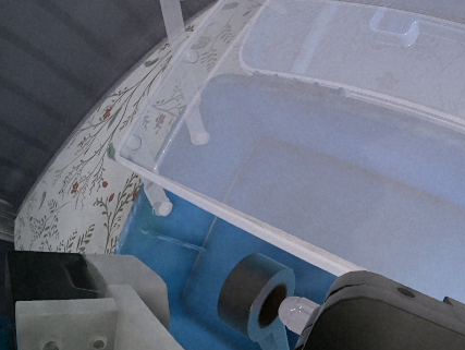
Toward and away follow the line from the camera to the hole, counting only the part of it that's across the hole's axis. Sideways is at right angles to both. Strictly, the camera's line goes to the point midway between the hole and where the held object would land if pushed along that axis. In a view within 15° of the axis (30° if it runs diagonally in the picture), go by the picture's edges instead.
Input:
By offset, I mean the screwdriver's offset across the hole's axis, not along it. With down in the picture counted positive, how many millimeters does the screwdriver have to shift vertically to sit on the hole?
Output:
2.0 mm

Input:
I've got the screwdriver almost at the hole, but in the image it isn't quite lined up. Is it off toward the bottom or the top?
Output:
top

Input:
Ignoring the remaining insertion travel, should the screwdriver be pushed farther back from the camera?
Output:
No.

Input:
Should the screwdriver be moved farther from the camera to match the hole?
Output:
No

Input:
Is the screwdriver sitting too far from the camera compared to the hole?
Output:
Yes

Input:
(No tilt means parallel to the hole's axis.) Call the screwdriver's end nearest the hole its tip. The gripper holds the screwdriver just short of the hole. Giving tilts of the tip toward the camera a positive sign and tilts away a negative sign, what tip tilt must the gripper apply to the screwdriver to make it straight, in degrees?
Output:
-9.6°

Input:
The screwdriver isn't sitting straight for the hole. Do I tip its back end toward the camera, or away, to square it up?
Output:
Toward

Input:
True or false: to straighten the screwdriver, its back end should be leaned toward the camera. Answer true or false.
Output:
true
